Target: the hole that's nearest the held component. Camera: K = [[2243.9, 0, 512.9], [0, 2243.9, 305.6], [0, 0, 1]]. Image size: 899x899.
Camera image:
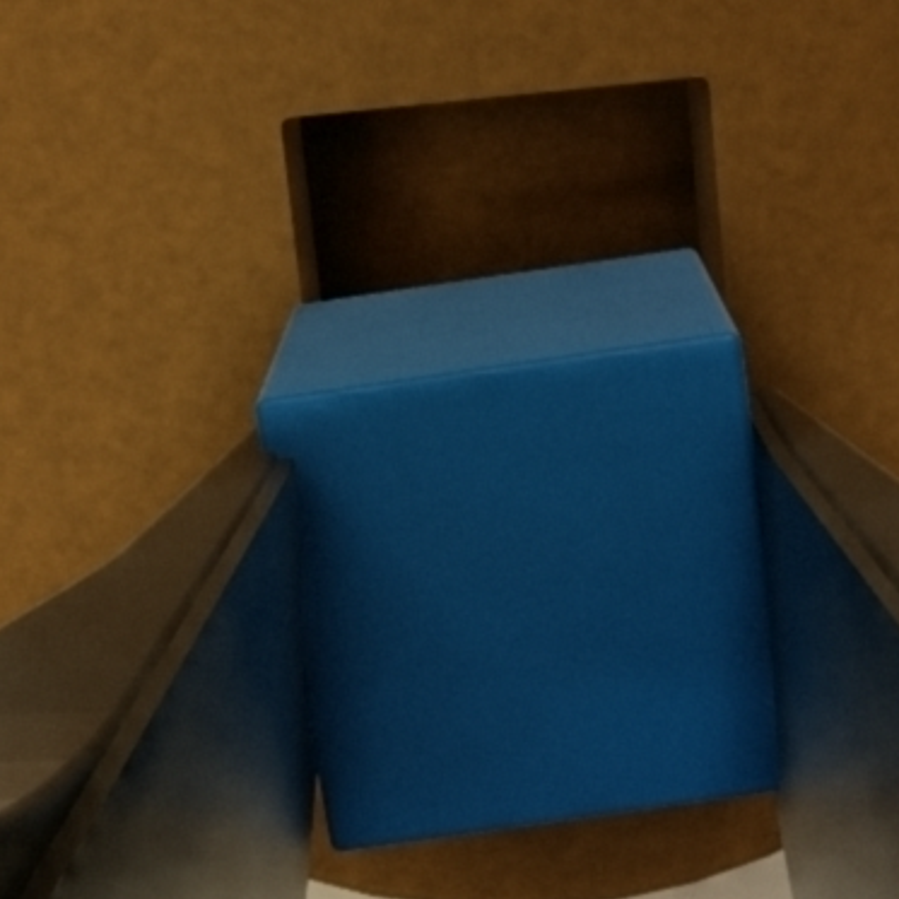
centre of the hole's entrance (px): [515, 307]
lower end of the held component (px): [522, 470]
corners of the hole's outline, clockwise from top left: [279, 118], [708, 75], [740, 487], [328, 529]
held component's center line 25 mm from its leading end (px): [530, 582]
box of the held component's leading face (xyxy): [291, 245, 746, 686]
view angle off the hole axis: 13°
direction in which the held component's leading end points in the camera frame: [-0.01, -0.21, 0.98]
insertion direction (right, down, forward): [-0.03, -0.22, 0.97]
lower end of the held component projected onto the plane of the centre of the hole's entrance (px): [522, 468]
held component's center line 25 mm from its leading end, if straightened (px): [535, 588]
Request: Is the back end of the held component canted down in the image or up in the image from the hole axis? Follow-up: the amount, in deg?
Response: up, 1°
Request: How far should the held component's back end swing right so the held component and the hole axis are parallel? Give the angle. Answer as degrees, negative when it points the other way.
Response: 1
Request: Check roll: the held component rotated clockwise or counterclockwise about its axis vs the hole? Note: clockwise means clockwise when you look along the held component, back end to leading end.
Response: counterclockwise
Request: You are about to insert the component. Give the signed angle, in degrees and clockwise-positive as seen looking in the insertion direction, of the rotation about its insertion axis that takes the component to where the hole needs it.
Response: +3°
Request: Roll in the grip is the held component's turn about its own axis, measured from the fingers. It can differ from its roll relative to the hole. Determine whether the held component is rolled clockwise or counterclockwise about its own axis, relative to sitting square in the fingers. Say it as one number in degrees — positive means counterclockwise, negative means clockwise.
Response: 6
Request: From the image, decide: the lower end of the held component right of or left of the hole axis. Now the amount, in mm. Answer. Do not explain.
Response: right, 1 mm
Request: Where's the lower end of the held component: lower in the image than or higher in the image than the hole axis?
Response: lower
